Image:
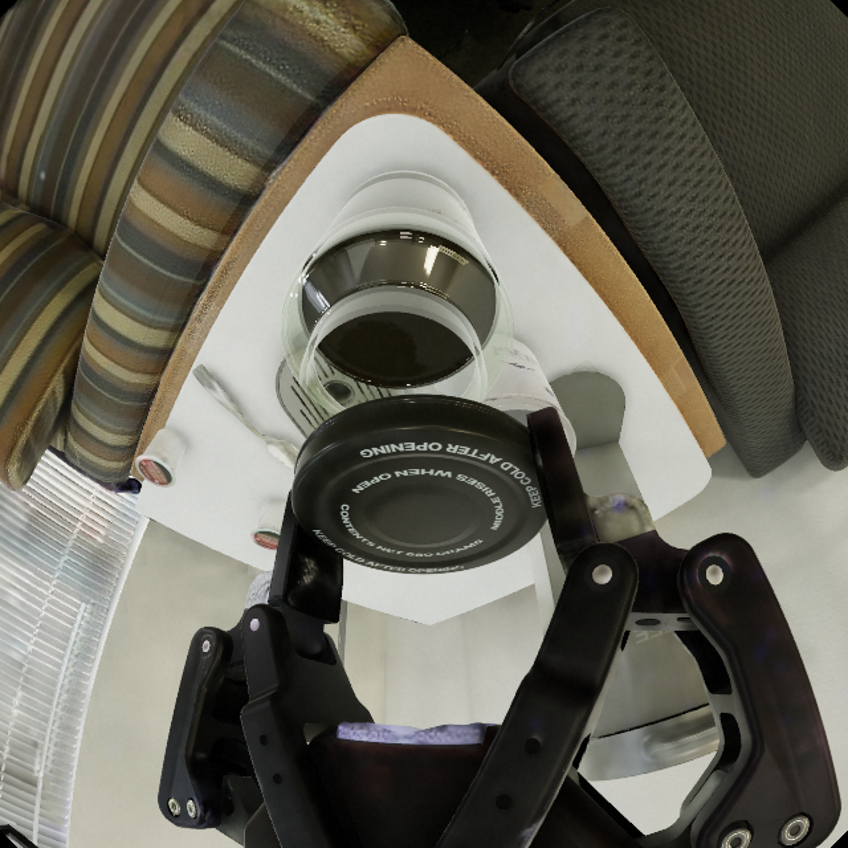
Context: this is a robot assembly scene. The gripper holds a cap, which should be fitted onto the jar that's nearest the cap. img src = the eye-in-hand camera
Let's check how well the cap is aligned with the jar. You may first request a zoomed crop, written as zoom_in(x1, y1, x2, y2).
zoom_in(200, 100, 680, 580)
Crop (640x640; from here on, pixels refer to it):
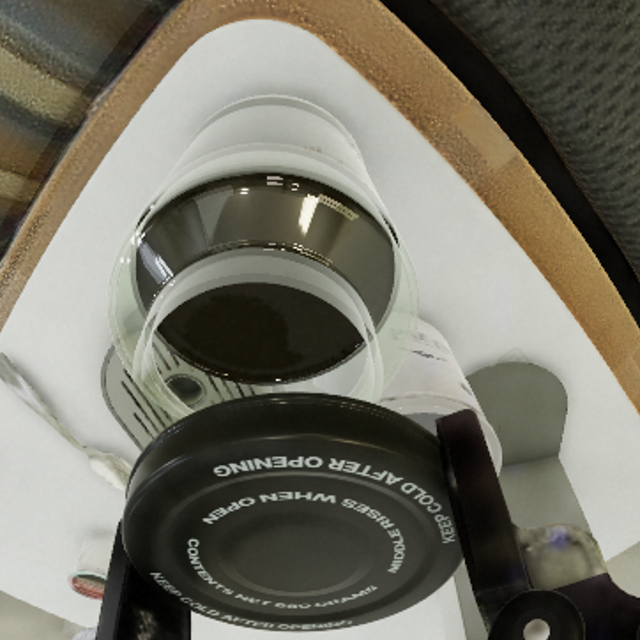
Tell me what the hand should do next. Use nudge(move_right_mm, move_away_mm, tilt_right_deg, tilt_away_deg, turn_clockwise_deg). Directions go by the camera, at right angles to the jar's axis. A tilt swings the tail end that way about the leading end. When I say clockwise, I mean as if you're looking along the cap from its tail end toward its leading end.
nudge(-8.8, -5.5, 1, -2, 0)
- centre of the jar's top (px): x=257, y=387
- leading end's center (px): x=296, y=520
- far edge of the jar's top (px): x=258, y=474
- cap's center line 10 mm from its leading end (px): x=296, y=563
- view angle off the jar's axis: 38 degrees
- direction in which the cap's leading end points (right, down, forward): [0.00, -0.70, 0.71]
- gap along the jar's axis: 35.3 mm
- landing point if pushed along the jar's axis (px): x=293, y=406
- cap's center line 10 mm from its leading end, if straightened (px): x=297, y=562
